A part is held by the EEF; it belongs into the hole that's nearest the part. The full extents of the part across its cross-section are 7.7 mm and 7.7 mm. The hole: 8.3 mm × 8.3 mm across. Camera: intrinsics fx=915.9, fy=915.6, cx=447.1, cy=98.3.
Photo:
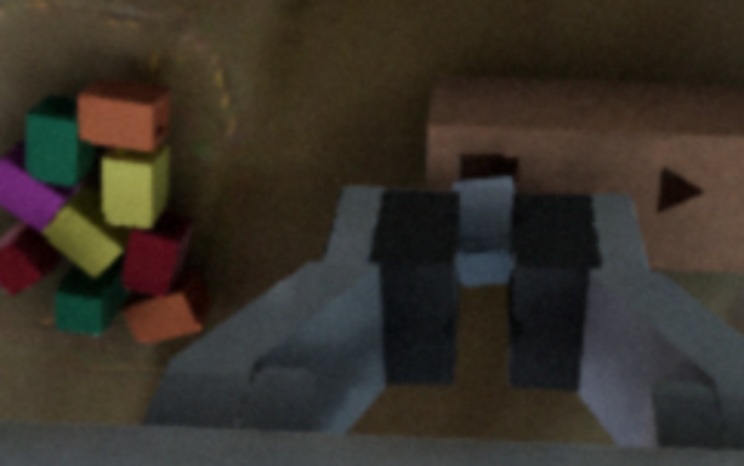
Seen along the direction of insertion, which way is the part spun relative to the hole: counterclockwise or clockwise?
It's spun counterclockwise.
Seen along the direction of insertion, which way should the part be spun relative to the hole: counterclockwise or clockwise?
It should be spun clockwise.
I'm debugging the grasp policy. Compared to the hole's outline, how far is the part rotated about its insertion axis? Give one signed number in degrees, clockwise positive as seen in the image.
-12°
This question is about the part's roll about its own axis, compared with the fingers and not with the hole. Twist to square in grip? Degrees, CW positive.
+11°
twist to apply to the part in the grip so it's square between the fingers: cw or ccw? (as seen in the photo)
cw
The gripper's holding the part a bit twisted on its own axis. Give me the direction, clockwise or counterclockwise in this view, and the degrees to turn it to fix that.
Clockwise, 11°
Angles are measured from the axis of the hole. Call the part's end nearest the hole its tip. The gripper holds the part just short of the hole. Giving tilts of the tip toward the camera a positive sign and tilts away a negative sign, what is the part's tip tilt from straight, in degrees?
+24°
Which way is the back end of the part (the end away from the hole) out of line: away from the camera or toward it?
Away from the camera
